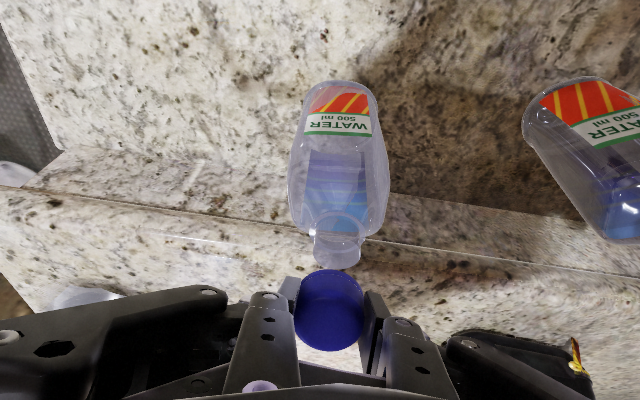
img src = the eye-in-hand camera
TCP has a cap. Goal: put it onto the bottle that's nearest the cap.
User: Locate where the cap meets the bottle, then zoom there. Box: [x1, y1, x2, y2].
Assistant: [240, 160, 440, 360]
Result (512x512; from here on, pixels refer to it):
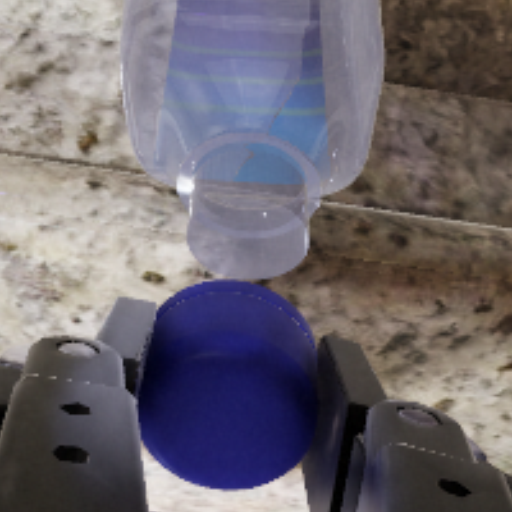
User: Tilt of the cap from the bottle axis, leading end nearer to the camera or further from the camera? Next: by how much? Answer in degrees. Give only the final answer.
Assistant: Further, 21 degrees
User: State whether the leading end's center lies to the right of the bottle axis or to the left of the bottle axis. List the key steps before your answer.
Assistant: Leading end at [229, 353], bottle at [247, 240]
Gap along the axis ≈ 28.1 mm
Pushed straight on, it lands at [235, 232]
Its miss has a component of 12.3 px to the left
Scale that way ≈ 4.89 px/mm
Offset = 12.3 / 4.89 = 2.5 mm
Final answer: Left
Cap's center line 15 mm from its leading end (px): [223, 410]
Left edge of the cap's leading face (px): [143, 347]
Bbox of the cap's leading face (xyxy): [143, 277, 317, 424]
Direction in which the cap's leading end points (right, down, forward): [0.09, -0.33, 0.94]
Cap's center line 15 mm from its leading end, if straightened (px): [225, 433]
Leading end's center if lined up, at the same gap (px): [243, 361]
